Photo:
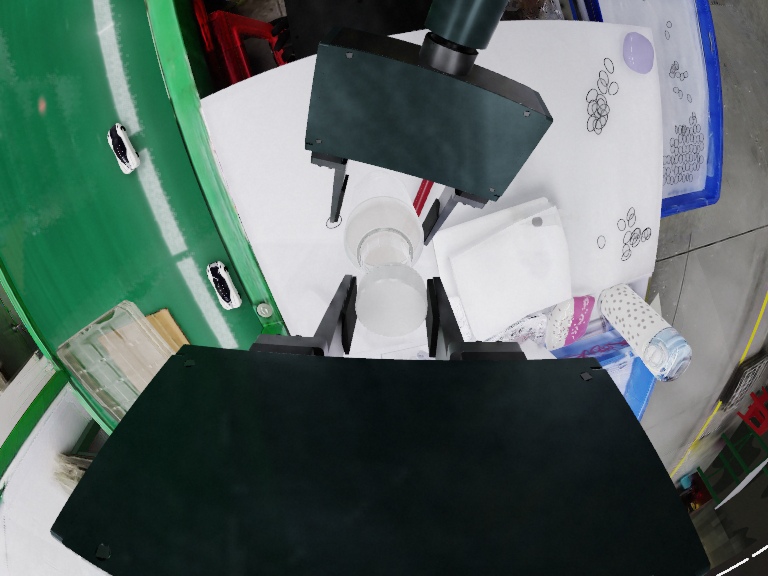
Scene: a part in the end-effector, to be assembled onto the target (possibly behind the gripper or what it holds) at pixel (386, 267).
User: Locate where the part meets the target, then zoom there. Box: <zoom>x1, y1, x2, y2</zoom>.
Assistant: <zoom>330, 230, 440, 340</zoom>
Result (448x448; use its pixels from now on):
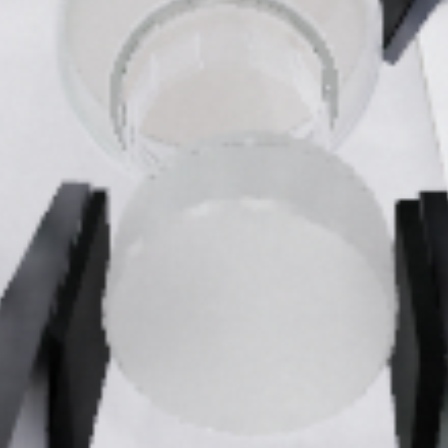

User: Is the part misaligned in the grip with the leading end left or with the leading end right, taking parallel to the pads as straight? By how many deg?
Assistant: 0°

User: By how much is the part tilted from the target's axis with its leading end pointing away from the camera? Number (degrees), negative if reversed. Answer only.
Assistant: -3

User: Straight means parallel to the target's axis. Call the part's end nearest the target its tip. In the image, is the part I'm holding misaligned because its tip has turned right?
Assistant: Yes

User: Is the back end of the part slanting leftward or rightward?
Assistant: It slants leftward.
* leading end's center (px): (253, 250)
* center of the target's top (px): (229, 153)
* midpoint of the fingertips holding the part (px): (252, 267)
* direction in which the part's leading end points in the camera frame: [0.05, -0.54, 0.84]
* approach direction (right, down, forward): [-0.04, -0.49, 0.87]
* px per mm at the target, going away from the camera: 5.7
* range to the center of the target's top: 22.2 cm
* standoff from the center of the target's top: 30.9 mm
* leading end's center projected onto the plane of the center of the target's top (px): (242, 153)
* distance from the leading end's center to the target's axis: 2.1 mm
